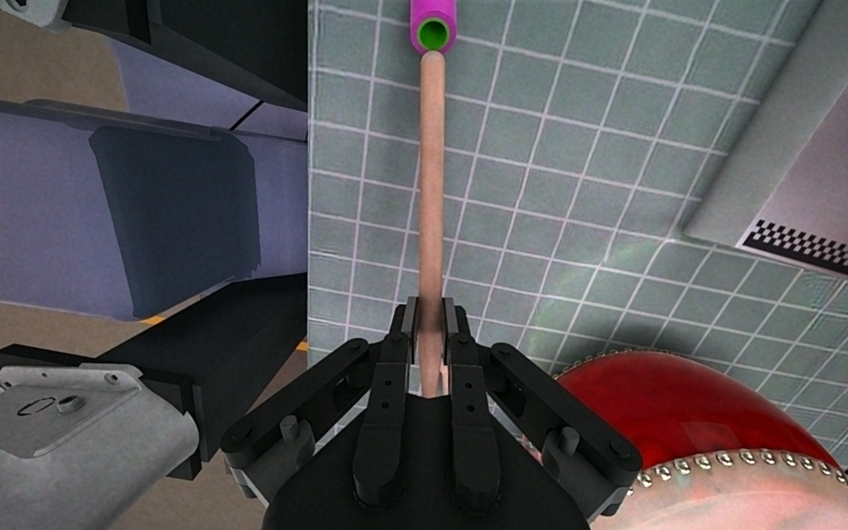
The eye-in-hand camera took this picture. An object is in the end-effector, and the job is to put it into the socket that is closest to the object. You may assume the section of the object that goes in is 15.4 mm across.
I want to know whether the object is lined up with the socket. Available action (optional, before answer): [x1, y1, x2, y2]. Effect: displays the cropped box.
[360, 0, 530, 170]
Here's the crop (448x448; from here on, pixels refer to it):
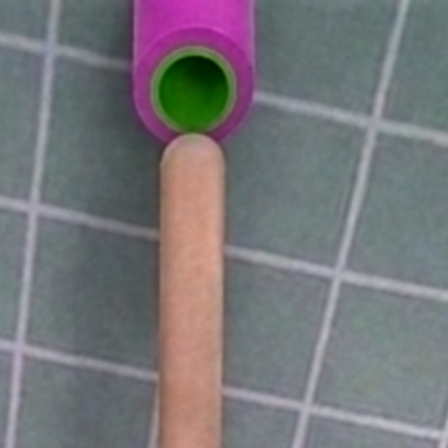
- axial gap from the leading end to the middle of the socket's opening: 7.1 mm
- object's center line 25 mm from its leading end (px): (191,256)
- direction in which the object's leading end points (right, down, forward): [0.01, -1.00, -0.03]
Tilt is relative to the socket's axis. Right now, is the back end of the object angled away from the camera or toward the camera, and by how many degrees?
Away from the camera, 10 degrees
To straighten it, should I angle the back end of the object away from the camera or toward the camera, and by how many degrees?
Toward the camera, 10 degrees
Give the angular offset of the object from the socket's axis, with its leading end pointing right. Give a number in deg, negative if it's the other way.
0
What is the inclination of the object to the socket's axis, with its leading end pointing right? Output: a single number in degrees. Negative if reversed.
0
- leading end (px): (192,150)
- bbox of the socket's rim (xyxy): [158, 55, 228, 126]
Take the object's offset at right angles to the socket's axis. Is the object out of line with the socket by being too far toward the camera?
No
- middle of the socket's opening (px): (193,92)
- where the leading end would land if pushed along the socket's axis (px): (192,124)
